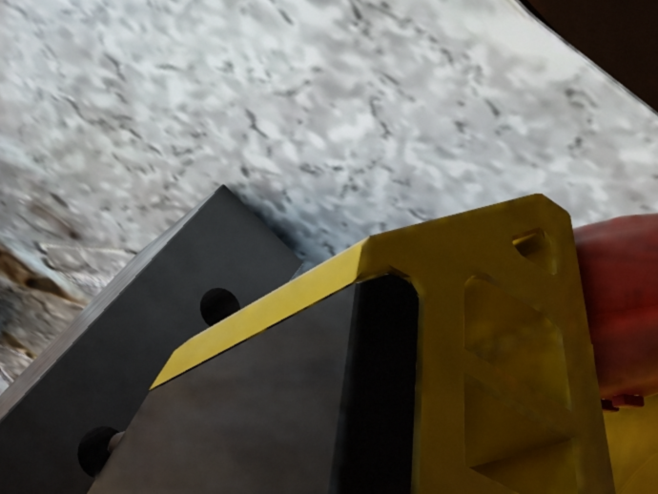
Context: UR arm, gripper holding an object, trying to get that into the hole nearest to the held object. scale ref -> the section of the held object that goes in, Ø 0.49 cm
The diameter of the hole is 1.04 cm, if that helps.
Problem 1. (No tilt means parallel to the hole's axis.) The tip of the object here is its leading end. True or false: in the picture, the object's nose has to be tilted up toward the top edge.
False
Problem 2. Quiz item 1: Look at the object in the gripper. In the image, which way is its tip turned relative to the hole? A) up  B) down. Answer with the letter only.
A
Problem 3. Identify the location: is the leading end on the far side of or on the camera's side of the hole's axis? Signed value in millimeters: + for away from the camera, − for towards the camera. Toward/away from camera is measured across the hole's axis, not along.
0
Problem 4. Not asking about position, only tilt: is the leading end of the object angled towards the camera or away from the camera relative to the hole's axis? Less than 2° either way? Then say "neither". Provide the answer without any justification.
Away
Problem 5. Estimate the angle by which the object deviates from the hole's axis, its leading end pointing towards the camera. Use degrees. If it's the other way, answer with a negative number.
-3
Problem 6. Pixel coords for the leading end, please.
(107, 449)
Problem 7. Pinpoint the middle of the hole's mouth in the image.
(103, 452)
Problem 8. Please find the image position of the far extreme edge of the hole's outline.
(125, 440)
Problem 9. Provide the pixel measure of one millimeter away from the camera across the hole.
4.9
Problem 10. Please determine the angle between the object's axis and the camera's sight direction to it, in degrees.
22°
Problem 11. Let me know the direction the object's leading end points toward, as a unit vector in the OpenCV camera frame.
[-0.64, 0.33, 0.70]
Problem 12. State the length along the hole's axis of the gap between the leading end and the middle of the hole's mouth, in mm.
2 mm
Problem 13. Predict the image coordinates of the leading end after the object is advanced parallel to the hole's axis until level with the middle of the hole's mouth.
(102, 452)
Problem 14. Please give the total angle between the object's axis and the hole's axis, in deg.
6°
